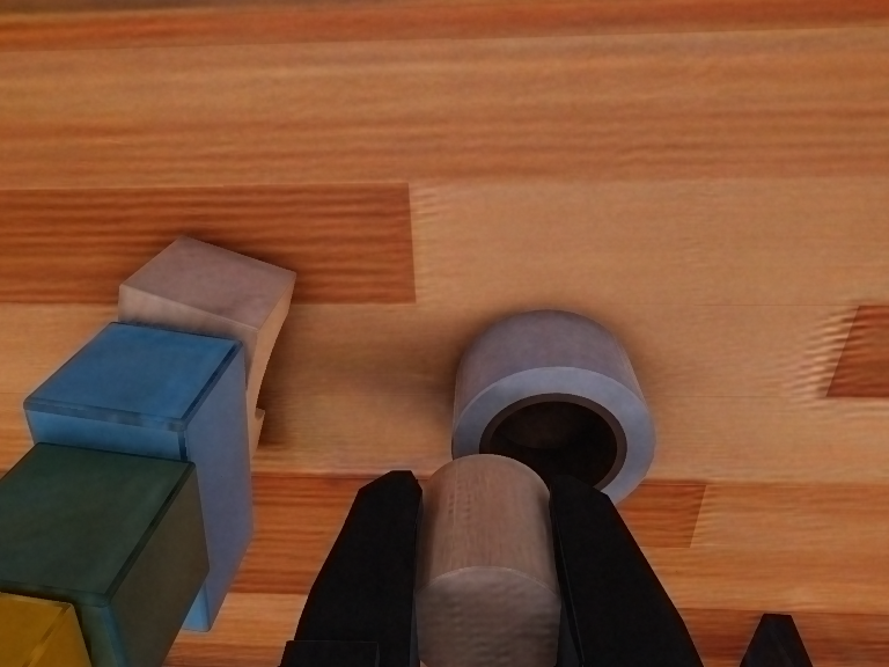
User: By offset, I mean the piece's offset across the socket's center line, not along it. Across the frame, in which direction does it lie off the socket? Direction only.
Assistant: left

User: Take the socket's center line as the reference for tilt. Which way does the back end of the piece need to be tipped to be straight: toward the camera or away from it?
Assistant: The back end needs to be tipped away from the camera.

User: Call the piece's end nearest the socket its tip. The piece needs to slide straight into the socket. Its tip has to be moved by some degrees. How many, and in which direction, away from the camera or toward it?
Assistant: 6.9 degrees, toward the camera.
